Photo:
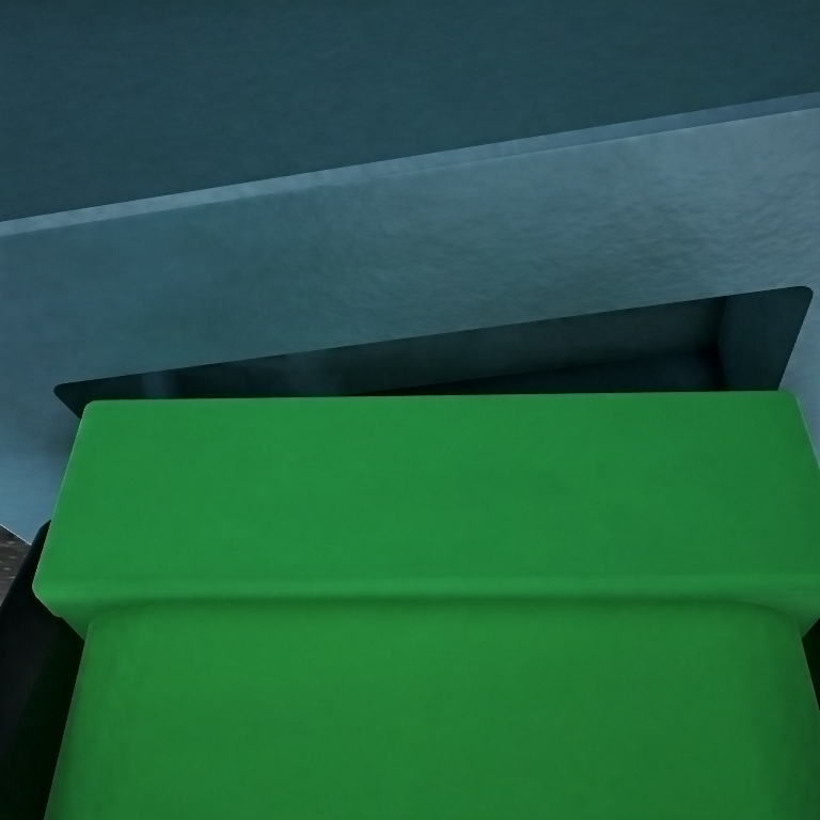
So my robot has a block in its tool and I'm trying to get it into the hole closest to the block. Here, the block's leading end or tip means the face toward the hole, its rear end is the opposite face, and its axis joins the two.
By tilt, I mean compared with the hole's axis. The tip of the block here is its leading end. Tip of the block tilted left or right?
Right
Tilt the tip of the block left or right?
Left
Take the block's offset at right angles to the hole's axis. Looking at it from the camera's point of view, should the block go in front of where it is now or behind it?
front
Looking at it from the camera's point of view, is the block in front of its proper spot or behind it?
behind
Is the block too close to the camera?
No.
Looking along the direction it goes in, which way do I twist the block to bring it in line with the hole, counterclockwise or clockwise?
Twist it 8° counterclockwise.
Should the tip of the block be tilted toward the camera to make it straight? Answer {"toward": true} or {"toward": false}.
{"toward": true}
